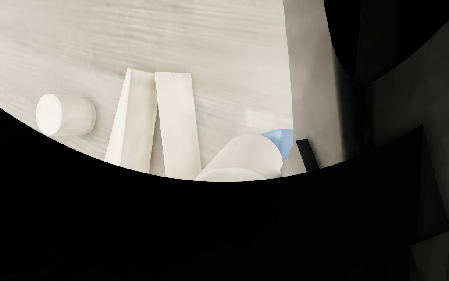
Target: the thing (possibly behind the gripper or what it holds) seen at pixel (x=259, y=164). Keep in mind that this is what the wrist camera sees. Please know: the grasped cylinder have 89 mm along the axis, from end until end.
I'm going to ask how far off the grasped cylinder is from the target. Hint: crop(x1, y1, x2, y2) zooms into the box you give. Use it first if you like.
crop(130, 70, 320, 260)
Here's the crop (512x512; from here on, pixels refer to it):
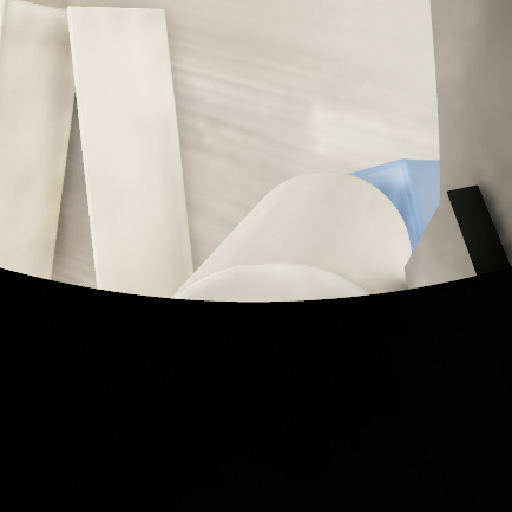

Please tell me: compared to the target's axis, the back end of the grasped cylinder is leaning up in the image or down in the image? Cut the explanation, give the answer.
down

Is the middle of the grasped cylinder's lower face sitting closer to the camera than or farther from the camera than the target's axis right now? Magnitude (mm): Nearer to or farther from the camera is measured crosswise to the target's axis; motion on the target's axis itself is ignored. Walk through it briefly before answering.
Leading end at (325, 255), target at (350, 254)
Gap along the axis ≈ 9.9 mm
Pushed straight on, it lands at (350, 251)
Its miss has a component of 1.0 px closer to the camera
Scale that way ≈ 5.0 px/mm
Offset = 1.0 / 5.0 = 0.2 mm
=> 0.2 mm closer

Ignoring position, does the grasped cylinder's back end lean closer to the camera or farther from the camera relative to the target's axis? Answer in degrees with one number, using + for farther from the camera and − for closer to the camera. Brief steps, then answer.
Leading end at (325, 255)
30 mm back along its center line: (315, 290)
If it were straight, that would be at (234, 267)
The difference has a component of 67.9 px closer to the camera
At about 5.89 px/mm, that's 67.9 / 5.89 = 11.5 mm
Its back end leans asin(11.5 / 30) = 23° that way, so its leading end points farther from the camera
=> -23

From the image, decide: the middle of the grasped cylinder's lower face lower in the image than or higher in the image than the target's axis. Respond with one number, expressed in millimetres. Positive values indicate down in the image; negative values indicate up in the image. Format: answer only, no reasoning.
-0.5

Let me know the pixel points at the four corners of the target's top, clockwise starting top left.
(265, 195), (405, 156), (443, 318), (297, 346)

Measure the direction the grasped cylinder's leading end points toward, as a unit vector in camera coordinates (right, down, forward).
[0.12, -0.11, 0.99]

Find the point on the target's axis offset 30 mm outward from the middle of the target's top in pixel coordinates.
(266, 265)

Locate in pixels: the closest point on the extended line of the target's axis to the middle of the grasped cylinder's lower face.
(325, 257)
